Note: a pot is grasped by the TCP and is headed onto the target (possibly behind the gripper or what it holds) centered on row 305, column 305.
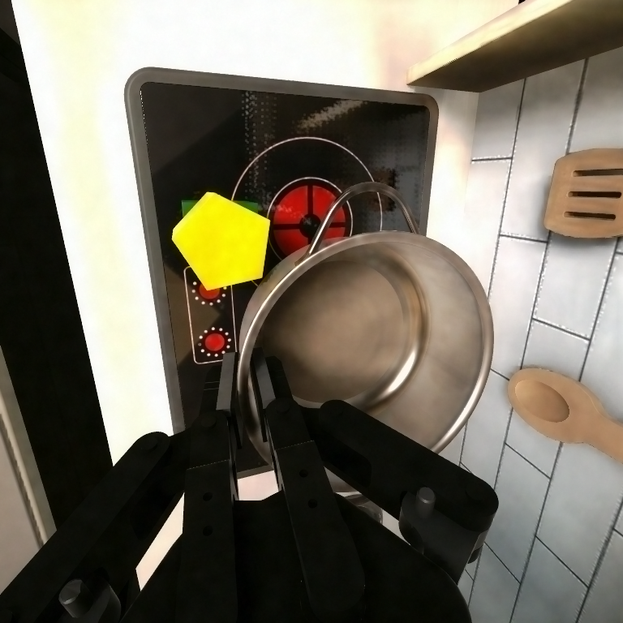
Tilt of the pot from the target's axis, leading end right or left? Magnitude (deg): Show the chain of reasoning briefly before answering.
Leading end at (336,335)
50 mm back along its center line: (376,371)
If it were straight, that would be at (380,375)
The difference has a component of 4.1 px left
At about 2.03 px/mm, that's 4.1 / 2.03 = 2.0 mm
Its back end leans asin(2.0 / 50) = 2° that way, so its leading end points right
So: 2° right
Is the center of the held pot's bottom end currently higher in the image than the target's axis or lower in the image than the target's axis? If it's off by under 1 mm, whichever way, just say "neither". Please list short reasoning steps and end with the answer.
Leading end at (336,335), target at (305,305)
Gap along the axis ≈ 58.5 mm
Pushed straight on, it lands at (304,305)
Its miss has a component of 0.3 px up in the image
Scale that way ≈ 1.33 px/mm
Offset = 0.3 / 1.33 = 0.2 mm
So: neither
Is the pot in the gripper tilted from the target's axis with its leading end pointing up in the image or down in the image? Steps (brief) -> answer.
Leading end at (336,335)
50 mm back along its center line: (376,371)
If it were straight, that would be at (380,375)
The difference has a component of 4.8 px up in the image
At about 2.02 px/mm, that's 4.8 / 2.02 = 2.4 mm
Its back end leans asin(2.4 / 50) = 3° that way, so its leading end points down in the image
So: down
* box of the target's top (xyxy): [138, 80, 431, 484]
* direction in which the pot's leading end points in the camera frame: [-0.29, -0.26, 0.92]
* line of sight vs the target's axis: 25°
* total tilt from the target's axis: 4°
